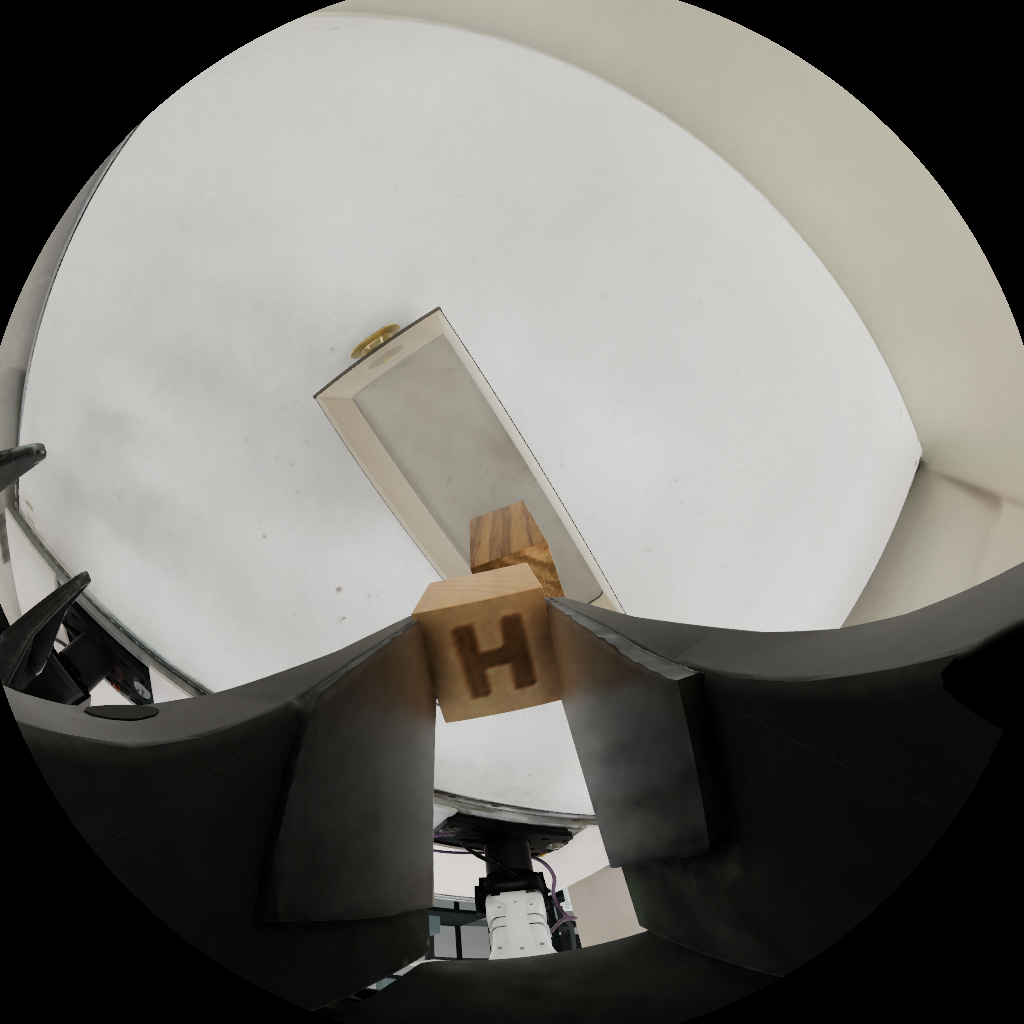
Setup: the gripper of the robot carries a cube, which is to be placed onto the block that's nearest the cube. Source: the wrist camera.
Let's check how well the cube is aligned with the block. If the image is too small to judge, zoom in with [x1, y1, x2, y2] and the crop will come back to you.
[340, 500, 650, 810]
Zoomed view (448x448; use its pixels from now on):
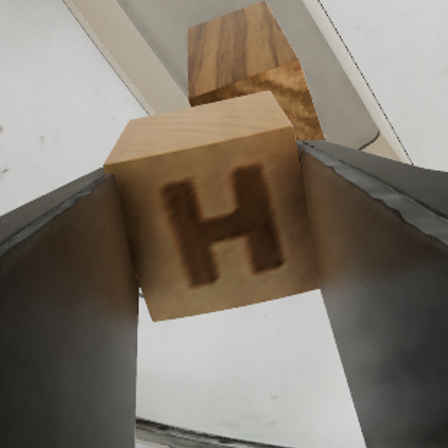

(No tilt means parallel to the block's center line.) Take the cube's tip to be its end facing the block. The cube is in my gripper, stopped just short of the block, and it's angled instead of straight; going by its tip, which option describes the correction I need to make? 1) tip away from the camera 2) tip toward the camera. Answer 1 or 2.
2

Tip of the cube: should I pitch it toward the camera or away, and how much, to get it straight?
Toward, 13.6°

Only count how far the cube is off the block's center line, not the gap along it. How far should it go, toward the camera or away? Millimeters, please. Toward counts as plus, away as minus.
-5.9 mm

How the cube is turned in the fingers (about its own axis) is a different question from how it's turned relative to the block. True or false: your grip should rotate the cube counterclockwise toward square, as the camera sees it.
False

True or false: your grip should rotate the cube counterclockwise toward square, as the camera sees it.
False

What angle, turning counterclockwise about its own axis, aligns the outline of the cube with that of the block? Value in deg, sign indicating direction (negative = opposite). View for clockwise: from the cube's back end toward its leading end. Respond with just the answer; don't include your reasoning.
8.4

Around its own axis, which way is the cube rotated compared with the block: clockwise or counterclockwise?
Clockwise

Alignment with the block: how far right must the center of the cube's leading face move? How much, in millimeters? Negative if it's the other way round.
12.6

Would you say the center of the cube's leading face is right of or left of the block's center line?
Left

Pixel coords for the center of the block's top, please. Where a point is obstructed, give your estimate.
(261, 127)

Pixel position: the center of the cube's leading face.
(214, 172)

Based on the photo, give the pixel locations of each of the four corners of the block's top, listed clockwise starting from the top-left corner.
(186, 98), (299, 58), (330, 153), (227, 190)

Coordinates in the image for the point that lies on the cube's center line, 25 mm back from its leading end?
(217, 221)

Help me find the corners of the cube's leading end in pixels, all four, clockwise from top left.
(128, 119), (270, 89), (297, 219), (163, 247)

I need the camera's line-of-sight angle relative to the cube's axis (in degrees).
19.3°

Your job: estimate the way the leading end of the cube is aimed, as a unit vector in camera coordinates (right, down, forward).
[-0.08, -0.05, 1.00]

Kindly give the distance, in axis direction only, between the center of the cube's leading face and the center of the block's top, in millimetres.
25.5 mm

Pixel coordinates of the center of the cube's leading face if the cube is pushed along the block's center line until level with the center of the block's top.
(209, 117)
